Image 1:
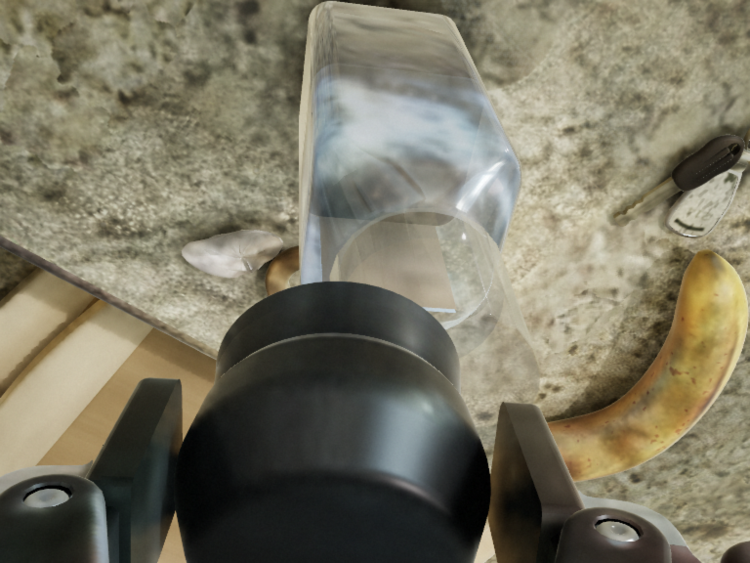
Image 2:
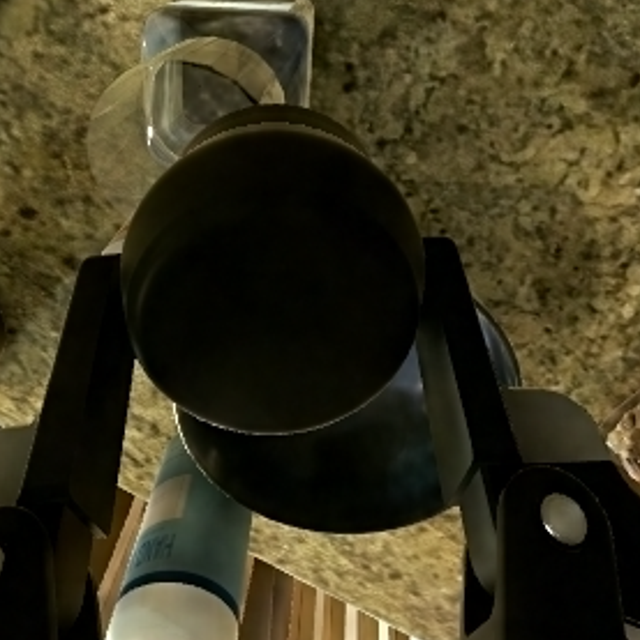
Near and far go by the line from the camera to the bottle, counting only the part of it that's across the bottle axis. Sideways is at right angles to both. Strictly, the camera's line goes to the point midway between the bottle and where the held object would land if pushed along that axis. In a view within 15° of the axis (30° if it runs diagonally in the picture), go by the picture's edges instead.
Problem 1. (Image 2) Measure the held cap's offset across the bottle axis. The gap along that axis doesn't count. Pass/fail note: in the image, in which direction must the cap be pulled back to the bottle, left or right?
Left
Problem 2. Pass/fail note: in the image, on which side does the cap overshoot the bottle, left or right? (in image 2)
Right
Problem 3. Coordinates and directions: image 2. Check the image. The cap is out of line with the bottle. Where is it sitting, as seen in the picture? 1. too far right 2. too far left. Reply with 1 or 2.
1
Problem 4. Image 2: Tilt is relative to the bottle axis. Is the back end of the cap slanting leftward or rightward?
It slants rightward.
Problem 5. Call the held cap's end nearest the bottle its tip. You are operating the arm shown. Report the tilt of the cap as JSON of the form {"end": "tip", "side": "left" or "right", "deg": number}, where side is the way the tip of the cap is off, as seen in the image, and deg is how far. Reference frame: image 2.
{"end": "tip", "side": "left", "deg": 4}
